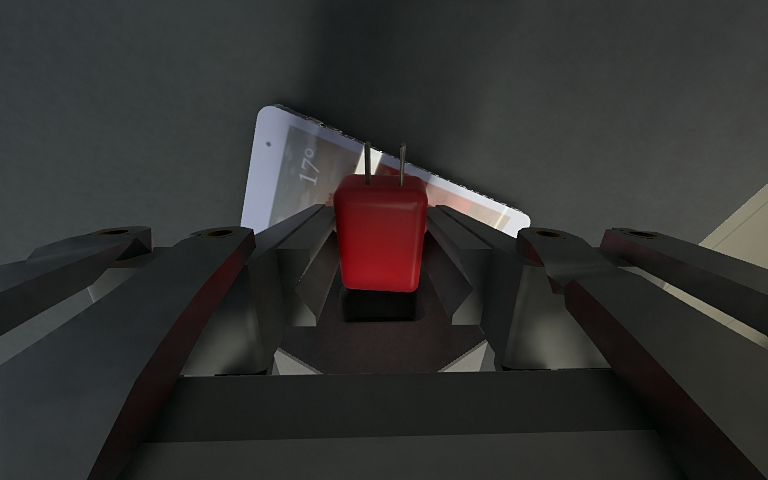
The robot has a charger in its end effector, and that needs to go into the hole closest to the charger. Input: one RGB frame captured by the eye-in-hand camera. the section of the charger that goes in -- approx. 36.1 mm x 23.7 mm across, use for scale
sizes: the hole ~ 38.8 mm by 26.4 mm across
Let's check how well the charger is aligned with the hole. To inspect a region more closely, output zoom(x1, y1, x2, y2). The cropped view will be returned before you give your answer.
zoom(240, 110, 550, 420)
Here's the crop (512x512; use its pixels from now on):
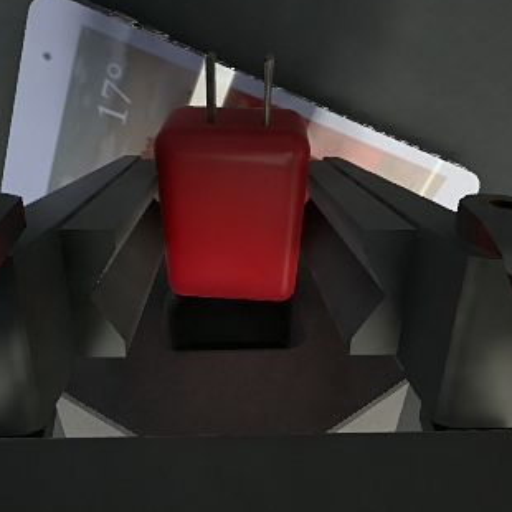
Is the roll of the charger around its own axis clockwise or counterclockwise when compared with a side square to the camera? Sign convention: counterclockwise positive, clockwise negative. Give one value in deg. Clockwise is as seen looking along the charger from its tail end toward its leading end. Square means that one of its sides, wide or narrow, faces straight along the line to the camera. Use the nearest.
-5
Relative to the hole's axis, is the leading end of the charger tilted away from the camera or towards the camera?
Away
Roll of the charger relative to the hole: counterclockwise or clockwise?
Clockwise
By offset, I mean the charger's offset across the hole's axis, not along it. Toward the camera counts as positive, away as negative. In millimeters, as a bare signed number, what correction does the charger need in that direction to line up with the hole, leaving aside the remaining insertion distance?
12.3
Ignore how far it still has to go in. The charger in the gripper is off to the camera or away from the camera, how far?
Away from the camera, 12.3 mm.
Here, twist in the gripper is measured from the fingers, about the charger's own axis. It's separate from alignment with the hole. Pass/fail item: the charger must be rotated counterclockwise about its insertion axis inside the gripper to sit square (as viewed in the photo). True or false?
True
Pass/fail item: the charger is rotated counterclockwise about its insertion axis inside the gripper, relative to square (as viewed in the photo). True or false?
False
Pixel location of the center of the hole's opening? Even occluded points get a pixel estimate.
(231, 313)
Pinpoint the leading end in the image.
(232, 276)
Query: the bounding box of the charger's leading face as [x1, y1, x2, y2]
[170, 251, 289, 305]
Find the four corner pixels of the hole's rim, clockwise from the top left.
(167, 285), (292, 283), (309, 348), (154, 351)
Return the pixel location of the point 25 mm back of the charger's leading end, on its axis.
(232, 206)
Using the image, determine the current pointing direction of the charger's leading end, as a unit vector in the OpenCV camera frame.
[0.00, 0.83, 0.56]
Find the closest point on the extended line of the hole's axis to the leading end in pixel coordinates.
(231, 303)
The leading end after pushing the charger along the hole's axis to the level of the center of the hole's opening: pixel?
(232, 286)
